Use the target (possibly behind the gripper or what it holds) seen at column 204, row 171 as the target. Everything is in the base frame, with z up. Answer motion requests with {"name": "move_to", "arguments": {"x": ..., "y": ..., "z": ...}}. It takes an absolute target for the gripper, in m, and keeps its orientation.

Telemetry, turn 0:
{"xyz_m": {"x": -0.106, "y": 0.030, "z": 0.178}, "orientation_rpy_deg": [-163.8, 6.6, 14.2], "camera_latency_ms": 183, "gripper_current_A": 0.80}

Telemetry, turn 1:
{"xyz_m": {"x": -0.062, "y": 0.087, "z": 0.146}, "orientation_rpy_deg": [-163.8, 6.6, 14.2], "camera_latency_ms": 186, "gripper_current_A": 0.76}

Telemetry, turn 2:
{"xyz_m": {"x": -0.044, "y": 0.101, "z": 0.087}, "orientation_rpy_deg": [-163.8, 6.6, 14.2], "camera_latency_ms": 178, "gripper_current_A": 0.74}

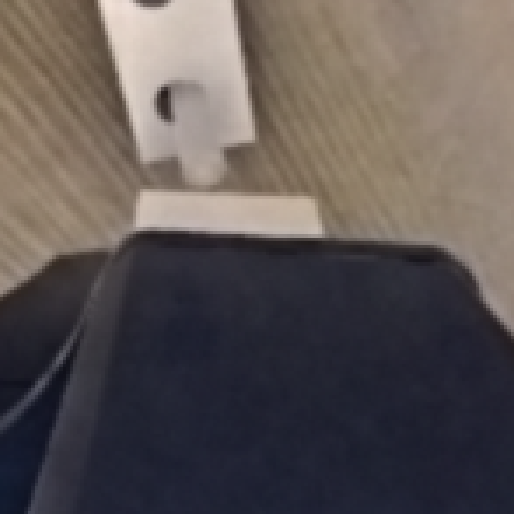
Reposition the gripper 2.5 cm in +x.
{"name": "move_to", "arguments": {"x": -0.019, "y": 0.101, "z": 0.087}}
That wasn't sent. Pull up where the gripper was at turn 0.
{"x": -0.106, "y": 0.030, "z": 0.178}
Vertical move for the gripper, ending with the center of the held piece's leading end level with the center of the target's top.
{"name": "move_to", "arguments": {"x": -0.044, "y": 0.101, "z": 0.059}}
